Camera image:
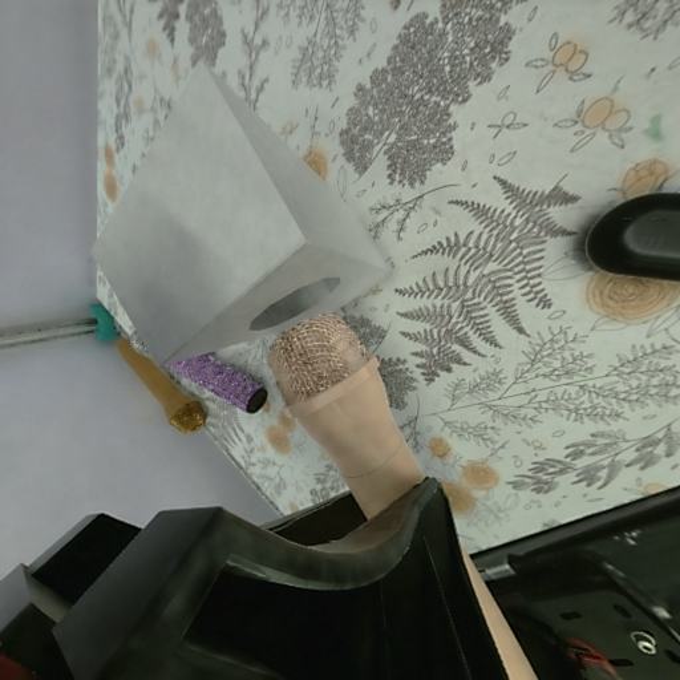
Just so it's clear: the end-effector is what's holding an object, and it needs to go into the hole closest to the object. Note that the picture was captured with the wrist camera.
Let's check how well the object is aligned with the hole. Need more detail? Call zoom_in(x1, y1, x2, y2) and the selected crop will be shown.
zoom_in(130, 220, 440, 530)
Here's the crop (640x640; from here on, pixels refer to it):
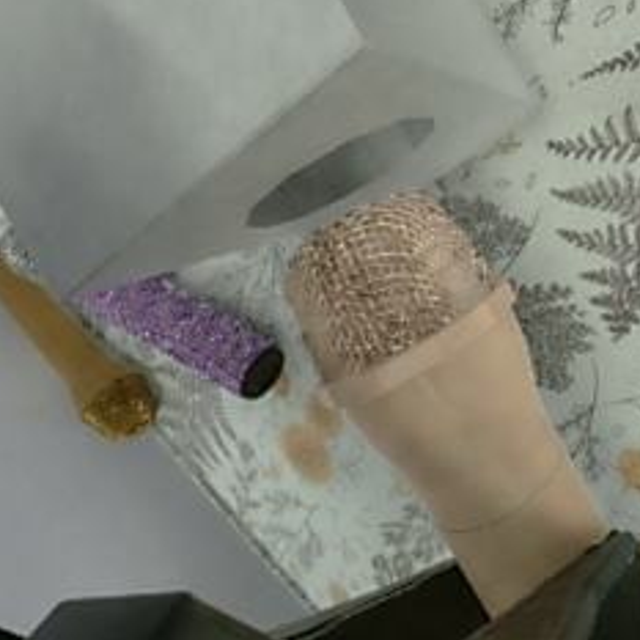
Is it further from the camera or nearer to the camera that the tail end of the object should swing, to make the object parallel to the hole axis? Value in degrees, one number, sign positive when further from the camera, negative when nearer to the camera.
-1
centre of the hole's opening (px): [344, 176]
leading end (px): [346, 214]
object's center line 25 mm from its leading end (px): [398, 305]
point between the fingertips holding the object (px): [542, 530]
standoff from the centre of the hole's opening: 9.0 mm
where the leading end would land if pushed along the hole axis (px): [327, 181]
